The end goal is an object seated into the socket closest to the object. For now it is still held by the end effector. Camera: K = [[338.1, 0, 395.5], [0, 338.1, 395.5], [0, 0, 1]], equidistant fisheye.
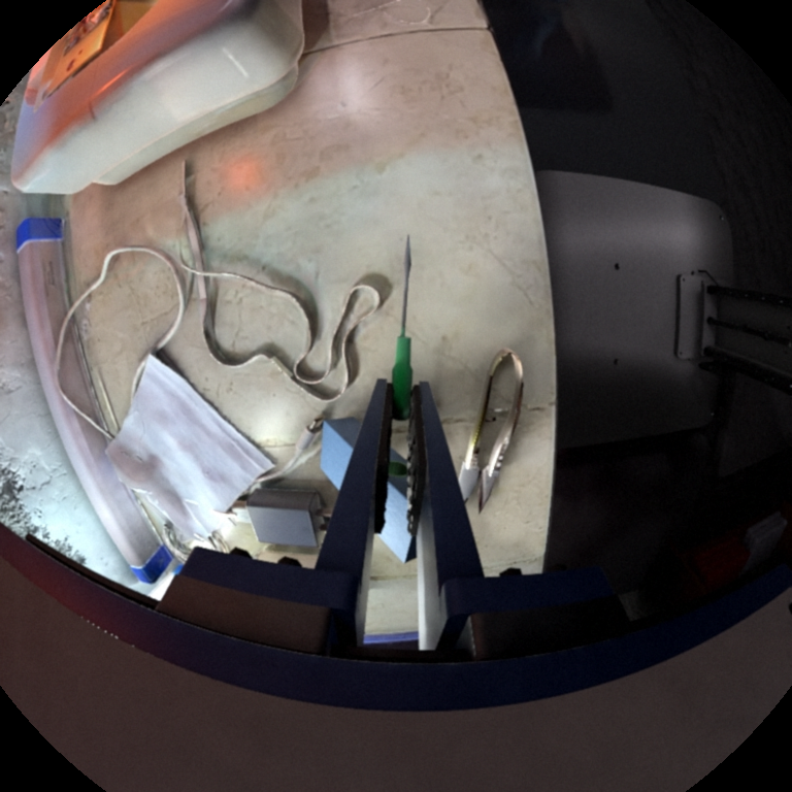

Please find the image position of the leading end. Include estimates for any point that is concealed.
(400, 418)

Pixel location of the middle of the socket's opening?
(396, 468)

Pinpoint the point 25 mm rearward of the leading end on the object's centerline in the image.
(403, 354)

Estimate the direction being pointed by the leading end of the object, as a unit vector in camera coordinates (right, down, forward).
[-0.04, 0.95, 0.31]

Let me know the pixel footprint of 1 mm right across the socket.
2.3

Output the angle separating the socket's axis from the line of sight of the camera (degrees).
58.6

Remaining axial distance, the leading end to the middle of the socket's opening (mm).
26 mm

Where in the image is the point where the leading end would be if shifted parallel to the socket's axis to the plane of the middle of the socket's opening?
(390, 474)

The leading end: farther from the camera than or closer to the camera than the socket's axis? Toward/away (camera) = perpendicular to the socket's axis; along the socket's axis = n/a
closer

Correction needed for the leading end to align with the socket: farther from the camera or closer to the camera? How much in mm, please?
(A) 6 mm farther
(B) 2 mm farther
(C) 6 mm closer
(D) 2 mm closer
A

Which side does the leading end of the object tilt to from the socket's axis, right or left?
right

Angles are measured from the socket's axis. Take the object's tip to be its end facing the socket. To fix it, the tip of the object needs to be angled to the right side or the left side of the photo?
It needs to be angled to the left side.

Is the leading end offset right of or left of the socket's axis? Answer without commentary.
left

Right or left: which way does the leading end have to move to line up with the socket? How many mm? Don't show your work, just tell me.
2 mm right
